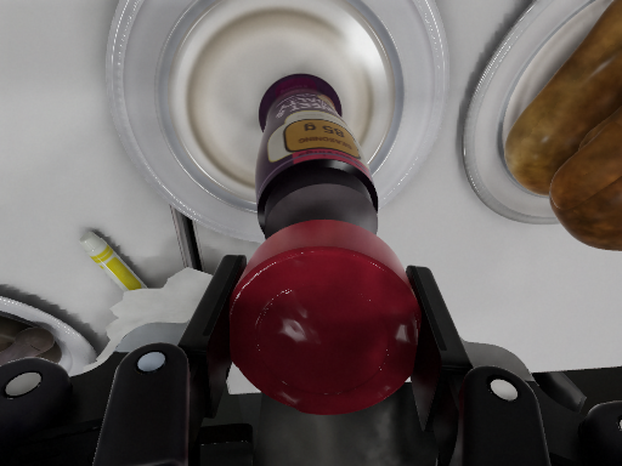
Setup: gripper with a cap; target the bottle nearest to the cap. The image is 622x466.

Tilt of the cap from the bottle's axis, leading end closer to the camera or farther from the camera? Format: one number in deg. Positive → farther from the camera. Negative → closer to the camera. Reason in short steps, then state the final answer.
If it were straight, the cap would be seen about 51° from end-on
It's seen about 31° from end-on
Its tail end leans 51 - 31 = 20° closer to the camera, so its leading end points farther from the camera
Answer: +20

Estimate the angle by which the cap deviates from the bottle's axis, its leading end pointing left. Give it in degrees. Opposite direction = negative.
-6

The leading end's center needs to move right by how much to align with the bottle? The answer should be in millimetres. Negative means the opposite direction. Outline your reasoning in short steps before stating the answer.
Leading end at (324, 297), bottle at (321, 232)
Gap along the axis ≈ 32.3 mm
Pushed straight on, it lands at (313, 228)
Its miss has a component of 7.6 px left
Scale that way ≈ 2.73 px/mm
Offset = 7.6 / 2.73 = 2.8 mm
Answer: +2.8

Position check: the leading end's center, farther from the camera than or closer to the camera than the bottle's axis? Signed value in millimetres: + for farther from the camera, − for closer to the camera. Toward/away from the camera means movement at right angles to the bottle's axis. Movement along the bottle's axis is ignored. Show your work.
Leading end at (324, 297), bottle at (321, 232)
Gap along the axis ≈ 32.3 mm
Pushed straight on, it lands at (313, 228)
Its miss has a component of 4.7 px closer to the camera
Scale that way ≈ 2.07 px/mm
Offset = 4.7 / 2.07 = 2.3 mm
Answer: -2.3
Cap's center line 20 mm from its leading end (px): (322, 339)
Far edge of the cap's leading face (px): (333, 365)
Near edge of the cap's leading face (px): (314, 219)
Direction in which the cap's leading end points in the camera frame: [0.06, -0.35, 0.94]
